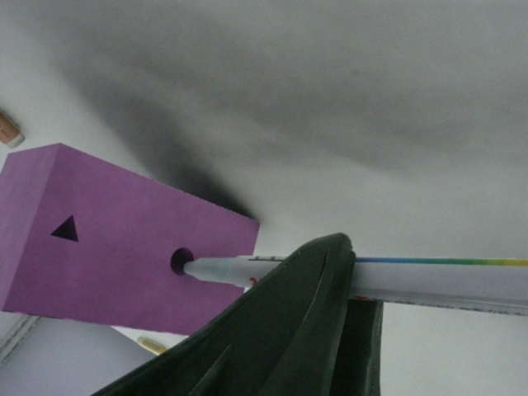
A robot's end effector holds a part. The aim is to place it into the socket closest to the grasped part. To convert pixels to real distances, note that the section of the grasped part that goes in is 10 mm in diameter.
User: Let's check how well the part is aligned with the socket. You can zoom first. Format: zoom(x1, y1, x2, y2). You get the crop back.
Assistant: zoom(150, 220, 250, 320)
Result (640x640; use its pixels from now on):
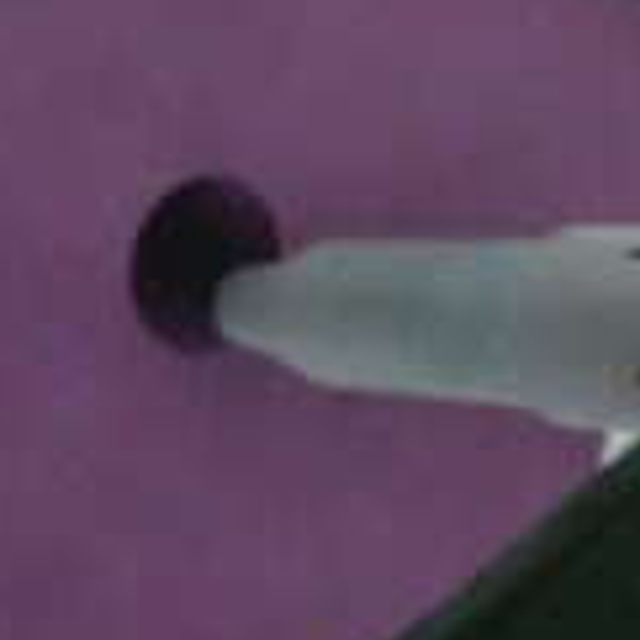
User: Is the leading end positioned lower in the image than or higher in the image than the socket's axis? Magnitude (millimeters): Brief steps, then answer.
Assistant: Leading end at (206, 304), socket at (206, 264)
Gap along the axis ≈ 0.4 mm
Pushed straight in, it lands at (203, 303)
Its miss has a component of 39.1 px down in the image
Scale that way ≈ 17.29 px/mm
Offset = 39.1 / 17.29 = 2.3 mm
=> Lower, 2.3 mm
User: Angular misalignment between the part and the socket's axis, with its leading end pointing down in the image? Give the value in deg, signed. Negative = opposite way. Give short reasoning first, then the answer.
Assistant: Leading end at (206, 304)
30 mm back along its center line: (538, 323)
If it were straight, that would be at (538, 376)
The difference has a component of 51.9 px up in the image
At about 19.84 px/mm, that's 51.9 / 19.84 = 2.6 mm
Its tail end leans asin(2.6 / 30) = 5° that way, so its leading end points down in the image
=> +5
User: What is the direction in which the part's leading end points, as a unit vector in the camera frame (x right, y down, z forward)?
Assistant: [-0.70, 0.08, 0.71]
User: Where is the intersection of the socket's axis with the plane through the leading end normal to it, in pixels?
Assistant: (210, 265)
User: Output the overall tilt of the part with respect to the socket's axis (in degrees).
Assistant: 5 degrees
